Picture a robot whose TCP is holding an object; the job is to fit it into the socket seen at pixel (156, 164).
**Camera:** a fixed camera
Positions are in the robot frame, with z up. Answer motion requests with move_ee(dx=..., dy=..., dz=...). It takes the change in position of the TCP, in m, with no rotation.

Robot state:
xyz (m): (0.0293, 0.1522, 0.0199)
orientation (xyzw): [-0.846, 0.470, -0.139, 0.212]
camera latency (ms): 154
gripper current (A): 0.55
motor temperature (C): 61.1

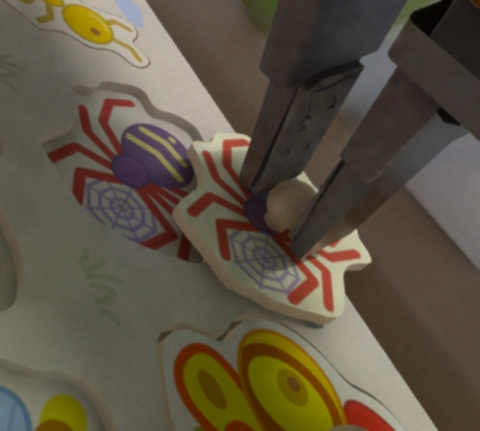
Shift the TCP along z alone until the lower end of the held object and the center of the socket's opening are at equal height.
move_ee(dx=0.0000, dy=0.0000, dz=-0.0023)
